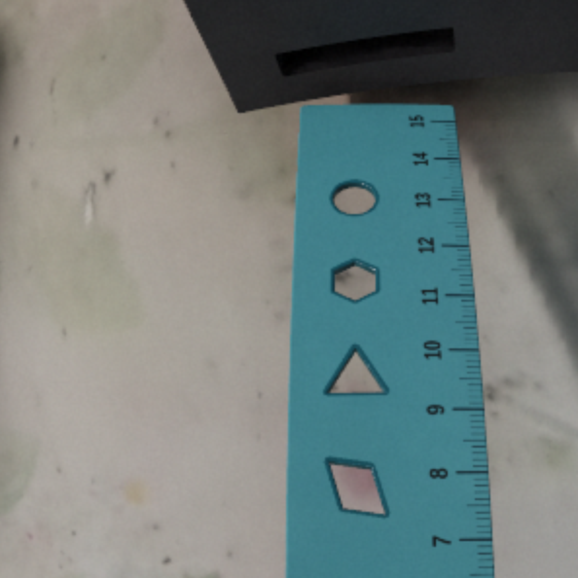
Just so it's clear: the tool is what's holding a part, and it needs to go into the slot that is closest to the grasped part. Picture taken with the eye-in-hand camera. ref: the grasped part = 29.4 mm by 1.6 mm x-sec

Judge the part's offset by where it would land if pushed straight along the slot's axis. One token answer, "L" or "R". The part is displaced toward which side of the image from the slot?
R

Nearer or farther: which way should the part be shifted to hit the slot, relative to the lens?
Nearer

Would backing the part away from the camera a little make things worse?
Yes

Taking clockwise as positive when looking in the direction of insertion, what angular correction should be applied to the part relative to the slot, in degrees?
-11°

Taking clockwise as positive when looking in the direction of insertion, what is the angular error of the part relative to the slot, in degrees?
11°
